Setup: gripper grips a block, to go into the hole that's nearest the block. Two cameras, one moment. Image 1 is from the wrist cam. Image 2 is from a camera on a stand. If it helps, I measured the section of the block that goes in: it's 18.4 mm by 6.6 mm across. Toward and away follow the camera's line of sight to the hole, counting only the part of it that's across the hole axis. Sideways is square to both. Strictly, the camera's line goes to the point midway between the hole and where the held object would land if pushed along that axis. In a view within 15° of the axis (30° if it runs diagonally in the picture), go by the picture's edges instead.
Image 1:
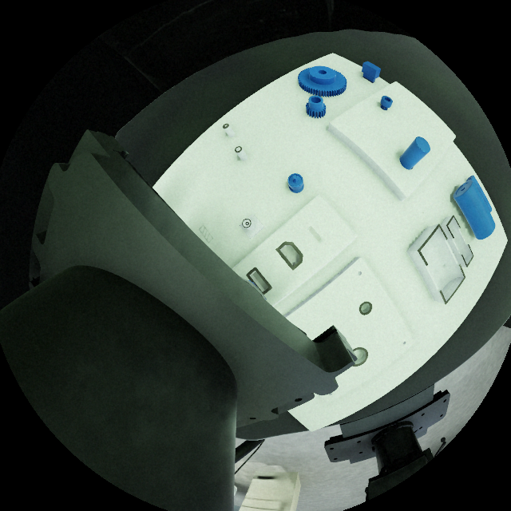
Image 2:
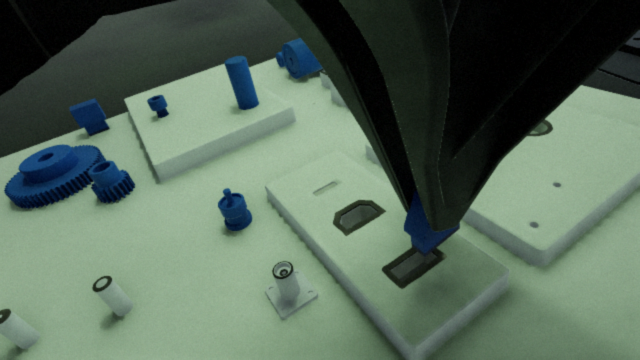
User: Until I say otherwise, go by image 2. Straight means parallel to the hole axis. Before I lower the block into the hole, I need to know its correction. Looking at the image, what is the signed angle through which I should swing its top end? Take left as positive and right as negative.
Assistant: -4°
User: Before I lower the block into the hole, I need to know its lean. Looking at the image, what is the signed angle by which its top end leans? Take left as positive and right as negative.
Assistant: 4°
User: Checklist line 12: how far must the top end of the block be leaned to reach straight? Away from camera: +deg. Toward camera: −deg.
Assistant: 5°
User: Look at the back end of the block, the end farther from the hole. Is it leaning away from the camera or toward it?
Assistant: Toward it
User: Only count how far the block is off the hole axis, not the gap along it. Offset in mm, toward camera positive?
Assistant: -3.0 mm
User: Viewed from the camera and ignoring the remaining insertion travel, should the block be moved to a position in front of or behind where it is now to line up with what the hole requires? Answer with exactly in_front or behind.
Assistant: in_front
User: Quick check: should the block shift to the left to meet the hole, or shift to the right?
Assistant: It should shift to the left.
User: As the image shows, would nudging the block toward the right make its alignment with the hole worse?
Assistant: Yes
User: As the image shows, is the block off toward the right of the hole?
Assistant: Yes
